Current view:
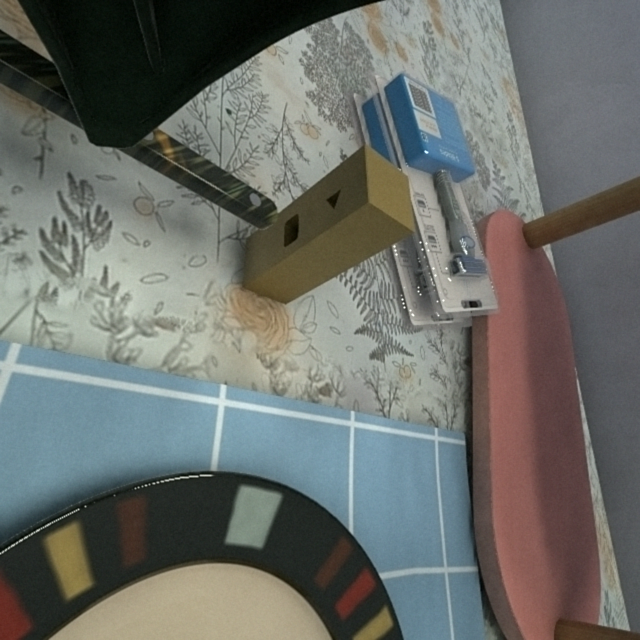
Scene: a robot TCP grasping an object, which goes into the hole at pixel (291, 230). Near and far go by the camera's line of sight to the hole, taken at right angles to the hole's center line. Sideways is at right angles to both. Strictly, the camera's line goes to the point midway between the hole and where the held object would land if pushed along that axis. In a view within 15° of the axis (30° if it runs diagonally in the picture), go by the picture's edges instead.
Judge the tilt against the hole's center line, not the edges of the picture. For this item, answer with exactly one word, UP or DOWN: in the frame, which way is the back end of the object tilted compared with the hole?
UP

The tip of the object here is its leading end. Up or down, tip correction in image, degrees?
Up 2.8°

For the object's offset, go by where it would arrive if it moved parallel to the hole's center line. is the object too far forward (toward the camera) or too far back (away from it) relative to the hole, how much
too far forward, 11.4 mm

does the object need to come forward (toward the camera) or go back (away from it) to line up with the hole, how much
back, 11.4 mm

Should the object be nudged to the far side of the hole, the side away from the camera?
Yes

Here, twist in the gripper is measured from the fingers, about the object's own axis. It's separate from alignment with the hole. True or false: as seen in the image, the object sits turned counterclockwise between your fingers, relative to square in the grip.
False

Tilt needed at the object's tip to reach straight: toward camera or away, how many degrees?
Toward, 5.2°
